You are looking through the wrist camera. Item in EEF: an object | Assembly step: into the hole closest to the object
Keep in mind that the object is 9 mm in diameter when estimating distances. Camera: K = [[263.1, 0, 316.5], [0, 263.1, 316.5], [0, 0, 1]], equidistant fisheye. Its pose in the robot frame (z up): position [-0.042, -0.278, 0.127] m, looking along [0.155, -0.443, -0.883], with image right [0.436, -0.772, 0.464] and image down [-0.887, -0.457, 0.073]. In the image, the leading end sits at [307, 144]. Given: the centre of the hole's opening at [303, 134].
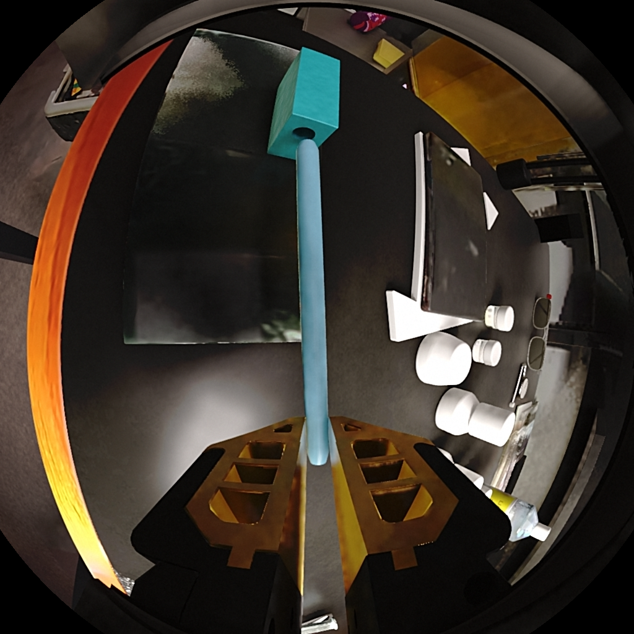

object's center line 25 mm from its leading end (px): [308, 193]
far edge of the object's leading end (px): [306, 150]
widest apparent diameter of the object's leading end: 19 px
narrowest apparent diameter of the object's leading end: 11 px
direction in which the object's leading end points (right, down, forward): [-0.04, -1.00, 0.05]
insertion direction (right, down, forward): [0.05, -1.00, -0.06]
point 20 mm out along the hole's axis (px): [300, 170]
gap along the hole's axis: 0.98 cm
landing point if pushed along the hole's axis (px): [308, 126]
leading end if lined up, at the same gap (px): [301, 151]
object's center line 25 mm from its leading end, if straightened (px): [303, 196]
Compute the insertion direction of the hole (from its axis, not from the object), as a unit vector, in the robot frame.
[0.90, 0.44, 0.00]
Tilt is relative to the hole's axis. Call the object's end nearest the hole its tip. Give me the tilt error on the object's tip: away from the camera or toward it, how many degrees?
Away from the camera, 6°
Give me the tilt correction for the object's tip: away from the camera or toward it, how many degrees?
Toward the camera, 6°
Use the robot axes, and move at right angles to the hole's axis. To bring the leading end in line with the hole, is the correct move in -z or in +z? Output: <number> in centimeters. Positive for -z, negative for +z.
0.61
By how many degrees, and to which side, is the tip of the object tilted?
5° to the left
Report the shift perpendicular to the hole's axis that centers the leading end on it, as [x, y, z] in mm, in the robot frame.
[0.2, -0.4, -6.1]
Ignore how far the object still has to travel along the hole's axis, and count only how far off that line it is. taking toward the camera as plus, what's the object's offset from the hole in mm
+5.8 mm
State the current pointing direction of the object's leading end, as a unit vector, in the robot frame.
[0.88, 0.46, -0.13]
